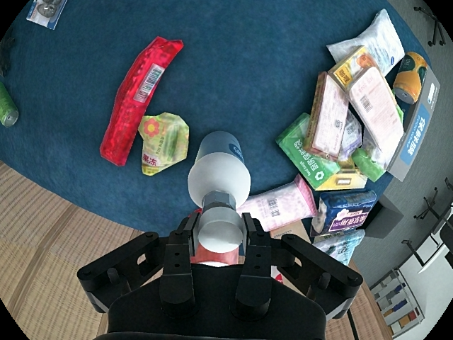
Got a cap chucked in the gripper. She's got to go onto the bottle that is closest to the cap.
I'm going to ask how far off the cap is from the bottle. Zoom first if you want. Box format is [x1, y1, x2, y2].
[170, 150, 270, 250]
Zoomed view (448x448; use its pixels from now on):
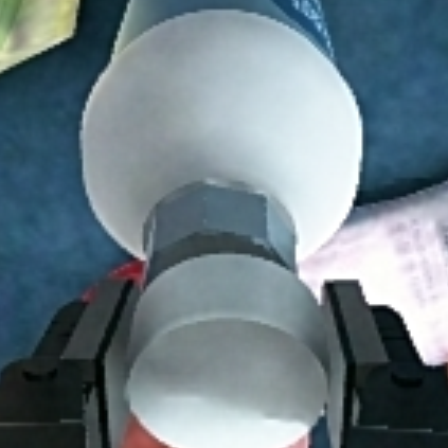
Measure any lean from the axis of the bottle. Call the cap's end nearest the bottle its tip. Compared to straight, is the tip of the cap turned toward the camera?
No
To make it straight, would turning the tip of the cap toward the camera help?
Yes
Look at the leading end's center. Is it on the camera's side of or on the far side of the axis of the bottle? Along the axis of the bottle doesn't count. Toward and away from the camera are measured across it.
Far side
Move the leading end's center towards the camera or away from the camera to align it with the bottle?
Towards
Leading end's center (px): (228, 332)
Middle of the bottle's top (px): (218, 289)
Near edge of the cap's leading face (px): (229, 253)
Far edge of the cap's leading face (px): (227, 400)
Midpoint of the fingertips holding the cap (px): (230, 338)
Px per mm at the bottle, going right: 5.2
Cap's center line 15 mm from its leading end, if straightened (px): (228, 392)
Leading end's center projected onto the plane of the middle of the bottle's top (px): (228, 305)
